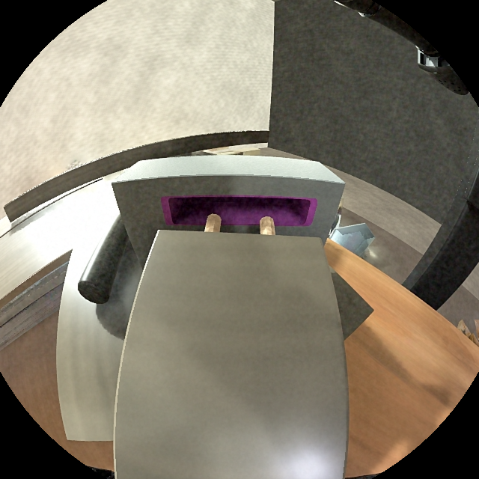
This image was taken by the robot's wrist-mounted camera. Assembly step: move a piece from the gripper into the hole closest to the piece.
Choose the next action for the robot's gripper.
Tilt the piece's rear end 4 degrees to the right and 11 degrees toward the viewer, pivoting on its leading end. Then slide it straight in.
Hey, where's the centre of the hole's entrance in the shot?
[240, 210]
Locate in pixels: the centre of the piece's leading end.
[240, 219]
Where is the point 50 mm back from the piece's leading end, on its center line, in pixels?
[235, 347]
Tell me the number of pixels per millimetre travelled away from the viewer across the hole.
1.9
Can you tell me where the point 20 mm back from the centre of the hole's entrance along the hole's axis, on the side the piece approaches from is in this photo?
[242, 239]
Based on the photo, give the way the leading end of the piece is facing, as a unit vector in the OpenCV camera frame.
[0.03, -0.77, 0.64]
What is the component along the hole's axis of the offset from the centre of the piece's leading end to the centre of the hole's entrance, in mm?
6.8 mm
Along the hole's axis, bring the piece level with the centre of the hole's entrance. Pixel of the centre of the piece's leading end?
[240, 210]
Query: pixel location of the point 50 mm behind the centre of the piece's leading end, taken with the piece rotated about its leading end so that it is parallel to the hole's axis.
[248, 338]
